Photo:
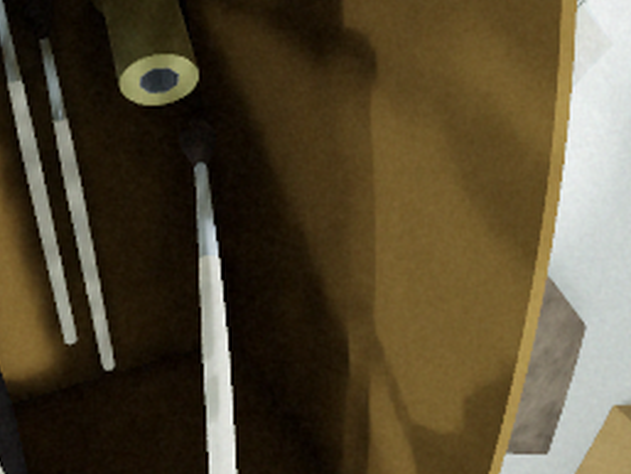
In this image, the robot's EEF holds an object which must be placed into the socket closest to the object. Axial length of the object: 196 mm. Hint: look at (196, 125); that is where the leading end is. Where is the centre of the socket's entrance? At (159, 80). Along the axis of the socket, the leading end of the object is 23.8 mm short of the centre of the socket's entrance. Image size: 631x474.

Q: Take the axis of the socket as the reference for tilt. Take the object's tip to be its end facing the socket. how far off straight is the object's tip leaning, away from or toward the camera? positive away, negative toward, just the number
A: +8°

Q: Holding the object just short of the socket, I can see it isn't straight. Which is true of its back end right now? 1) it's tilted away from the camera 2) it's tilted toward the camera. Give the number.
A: 2
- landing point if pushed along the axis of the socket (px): (183, 76)

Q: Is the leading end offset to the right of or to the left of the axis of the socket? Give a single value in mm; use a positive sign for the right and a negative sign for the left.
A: 9

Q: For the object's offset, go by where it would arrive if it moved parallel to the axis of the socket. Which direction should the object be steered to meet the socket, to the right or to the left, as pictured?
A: It should be steered to the left.

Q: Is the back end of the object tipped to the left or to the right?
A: left

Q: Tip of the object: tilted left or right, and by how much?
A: Right by 6°
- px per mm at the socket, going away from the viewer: 1.8
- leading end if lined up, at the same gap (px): (170, 129)
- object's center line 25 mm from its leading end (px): (201, 178)
